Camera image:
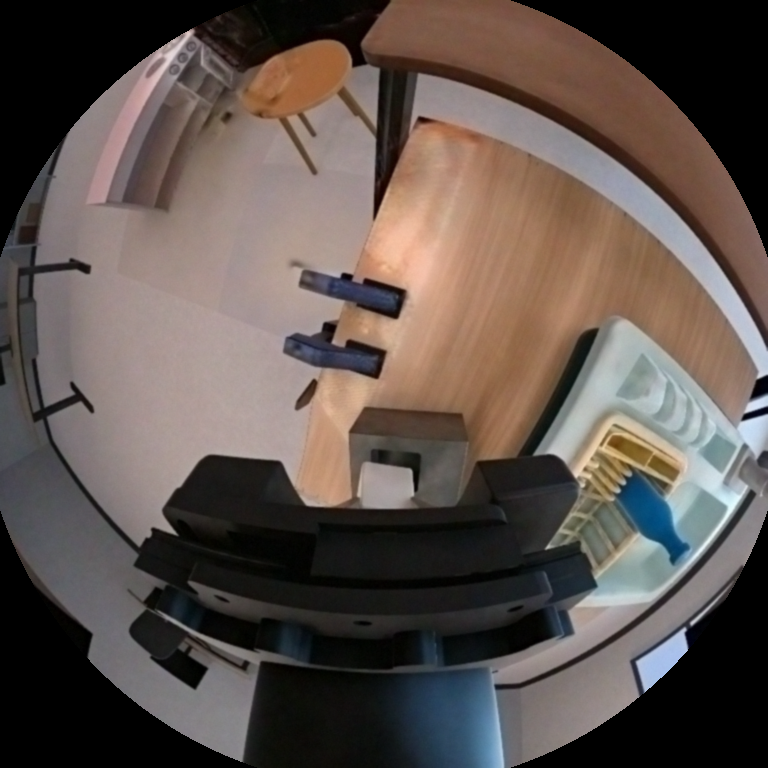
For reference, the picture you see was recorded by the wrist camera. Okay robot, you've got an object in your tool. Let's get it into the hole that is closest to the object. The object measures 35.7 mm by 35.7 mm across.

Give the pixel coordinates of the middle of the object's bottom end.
(383, 486)
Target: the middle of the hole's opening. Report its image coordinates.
(394, 471)
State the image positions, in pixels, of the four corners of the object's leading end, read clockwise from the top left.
(362, 460), (412, 468), (403, 510), (355, 503)
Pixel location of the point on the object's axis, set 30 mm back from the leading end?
(383, 507)
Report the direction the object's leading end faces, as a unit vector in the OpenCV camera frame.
[0.00, -0.08, 1.00]
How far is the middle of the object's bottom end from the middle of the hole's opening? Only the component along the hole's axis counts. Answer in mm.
16 mm
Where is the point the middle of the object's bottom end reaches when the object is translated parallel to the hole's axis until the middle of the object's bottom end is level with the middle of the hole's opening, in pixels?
(387, 474)
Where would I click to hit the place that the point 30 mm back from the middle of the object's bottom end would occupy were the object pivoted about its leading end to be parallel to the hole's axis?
(375, 514)
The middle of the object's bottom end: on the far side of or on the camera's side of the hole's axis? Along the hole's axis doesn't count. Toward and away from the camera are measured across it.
far side
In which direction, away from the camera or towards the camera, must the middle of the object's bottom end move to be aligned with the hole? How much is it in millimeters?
towards, 4 mm
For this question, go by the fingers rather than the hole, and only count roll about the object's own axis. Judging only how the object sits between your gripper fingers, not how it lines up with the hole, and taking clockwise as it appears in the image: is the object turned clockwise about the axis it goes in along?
Yes
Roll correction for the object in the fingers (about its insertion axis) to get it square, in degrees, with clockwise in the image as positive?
-10°
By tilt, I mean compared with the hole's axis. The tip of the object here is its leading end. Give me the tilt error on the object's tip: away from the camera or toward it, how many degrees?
Away from the camera, 14°
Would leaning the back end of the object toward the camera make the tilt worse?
Yes
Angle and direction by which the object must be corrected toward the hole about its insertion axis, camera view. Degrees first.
8° counterclockwise
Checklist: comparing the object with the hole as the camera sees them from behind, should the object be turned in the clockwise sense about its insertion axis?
No
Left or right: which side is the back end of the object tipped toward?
Right
